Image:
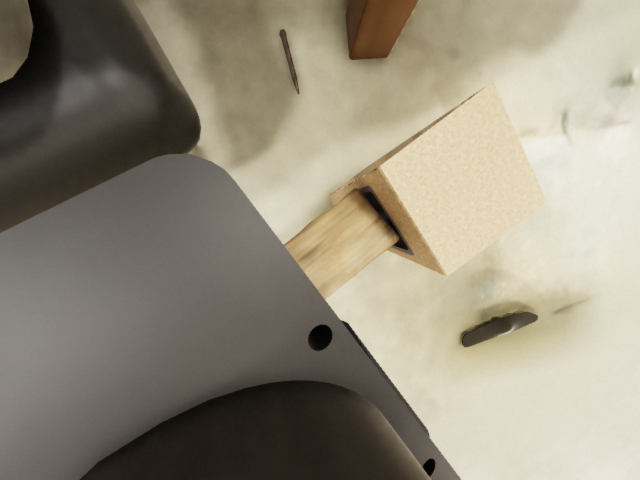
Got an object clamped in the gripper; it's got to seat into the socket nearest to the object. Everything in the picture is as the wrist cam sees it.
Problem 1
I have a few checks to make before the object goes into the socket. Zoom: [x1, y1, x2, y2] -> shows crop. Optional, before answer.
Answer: [270, 140, 450, 320]
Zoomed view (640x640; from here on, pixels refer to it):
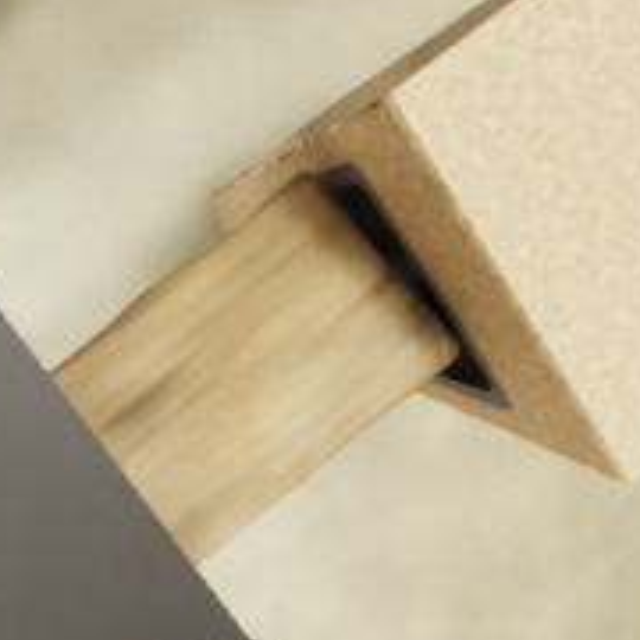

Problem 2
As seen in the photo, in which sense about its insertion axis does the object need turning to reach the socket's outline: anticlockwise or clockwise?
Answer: clockwise

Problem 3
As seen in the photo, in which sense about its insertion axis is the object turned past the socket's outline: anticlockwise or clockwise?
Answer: anticlockwise

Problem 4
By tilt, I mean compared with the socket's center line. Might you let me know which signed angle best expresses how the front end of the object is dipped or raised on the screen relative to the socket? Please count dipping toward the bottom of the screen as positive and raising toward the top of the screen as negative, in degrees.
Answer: -2°

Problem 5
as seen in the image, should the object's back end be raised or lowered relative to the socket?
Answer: it should be raised.

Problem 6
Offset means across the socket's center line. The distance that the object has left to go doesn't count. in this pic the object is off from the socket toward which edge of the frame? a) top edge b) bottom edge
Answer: a

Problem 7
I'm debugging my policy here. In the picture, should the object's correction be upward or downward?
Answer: Downward

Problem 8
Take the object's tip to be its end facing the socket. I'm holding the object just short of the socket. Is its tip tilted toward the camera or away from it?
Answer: Away from the camera.

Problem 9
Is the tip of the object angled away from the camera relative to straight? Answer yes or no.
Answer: yes
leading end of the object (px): [362, 276]
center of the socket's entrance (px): [384, 287]
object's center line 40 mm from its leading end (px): [176, 425]
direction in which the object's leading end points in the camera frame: [0.78, -0.62, 0.05]
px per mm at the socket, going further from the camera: 1.8
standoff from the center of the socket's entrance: 2.2 mm
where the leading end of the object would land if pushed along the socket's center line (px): [373, 268]
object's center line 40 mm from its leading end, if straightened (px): [171, 418]
